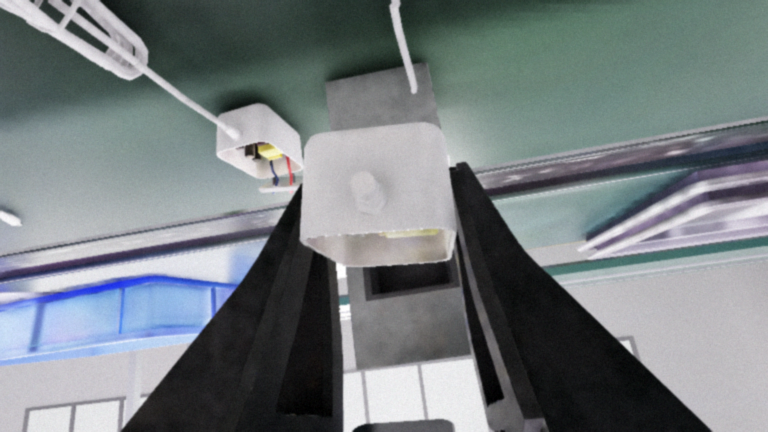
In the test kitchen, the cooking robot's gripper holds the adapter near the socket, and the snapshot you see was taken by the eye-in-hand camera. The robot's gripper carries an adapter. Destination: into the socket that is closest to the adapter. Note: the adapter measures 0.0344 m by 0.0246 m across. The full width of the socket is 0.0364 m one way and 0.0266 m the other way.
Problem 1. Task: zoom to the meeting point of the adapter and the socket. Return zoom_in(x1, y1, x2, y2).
zoom_in(290, 100, 550, 360)
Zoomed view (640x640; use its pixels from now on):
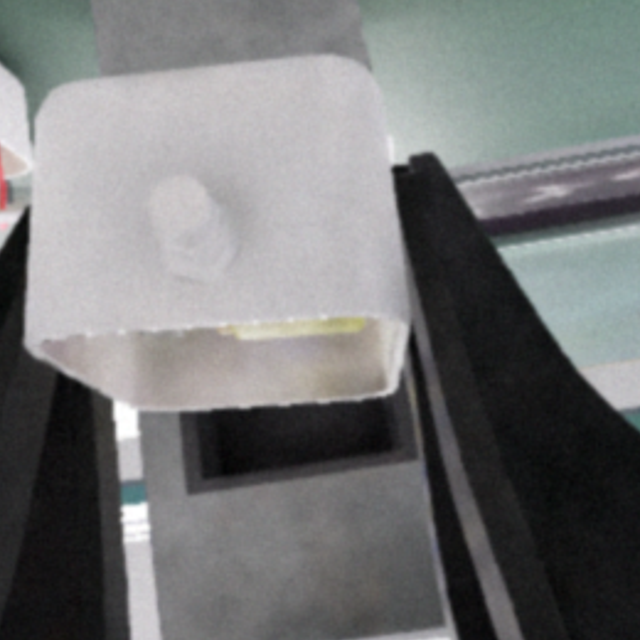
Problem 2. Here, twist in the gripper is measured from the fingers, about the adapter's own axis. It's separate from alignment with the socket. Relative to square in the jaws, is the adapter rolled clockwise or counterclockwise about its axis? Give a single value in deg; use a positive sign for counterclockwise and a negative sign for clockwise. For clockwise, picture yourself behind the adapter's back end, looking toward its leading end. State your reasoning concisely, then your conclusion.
Across its leading end, its midline runs from (155, 324) to (365, 309)
Square in the fingers, that would run from (155, 329) to (364, 304)
So it's rolled about 3° clockwise
Answer: -3
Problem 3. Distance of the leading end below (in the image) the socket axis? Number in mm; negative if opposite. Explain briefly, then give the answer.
Leading end at (259, 317), socket at (290, 392)
Gap along the axis ≈ 47.8 mm
Pushed straight in, it lands at (285, 380)
Its miss has a component of 12.0 px up in the image
Scale that way ≈ 5.39 px/mm
Offset = 12.0 / 5.39 = 2.2 mm
Answer: -2.2
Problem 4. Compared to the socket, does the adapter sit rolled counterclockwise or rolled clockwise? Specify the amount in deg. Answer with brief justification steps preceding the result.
Across its leading end, its midline runs from (155, 324) to (365, 309)
Matched to the socket, that would run from (156, 334) to (364, 299)
So it's rolled about 6° clockwise
Answer: clockwise, 6°
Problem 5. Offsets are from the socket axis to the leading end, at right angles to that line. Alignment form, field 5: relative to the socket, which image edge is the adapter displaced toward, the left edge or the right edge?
Left edge
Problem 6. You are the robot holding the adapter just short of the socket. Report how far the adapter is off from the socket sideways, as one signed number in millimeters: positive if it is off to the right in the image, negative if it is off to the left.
-0.9 mm
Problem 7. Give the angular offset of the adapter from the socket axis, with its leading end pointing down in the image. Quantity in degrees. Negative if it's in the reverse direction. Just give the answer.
-1
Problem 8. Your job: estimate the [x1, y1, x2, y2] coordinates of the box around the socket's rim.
[184, 306, 402, 480]
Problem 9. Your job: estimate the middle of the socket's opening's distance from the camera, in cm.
17.1 cm
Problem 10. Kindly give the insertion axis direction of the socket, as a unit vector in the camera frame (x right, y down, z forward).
[0.13, 0.28, 0.95]
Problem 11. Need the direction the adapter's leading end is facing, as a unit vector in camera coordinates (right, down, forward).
[0.14, 0.26, 0.96]
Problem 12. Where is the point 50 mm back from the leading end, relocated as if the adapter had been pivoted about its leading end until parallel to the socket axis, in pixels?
(199, 171)
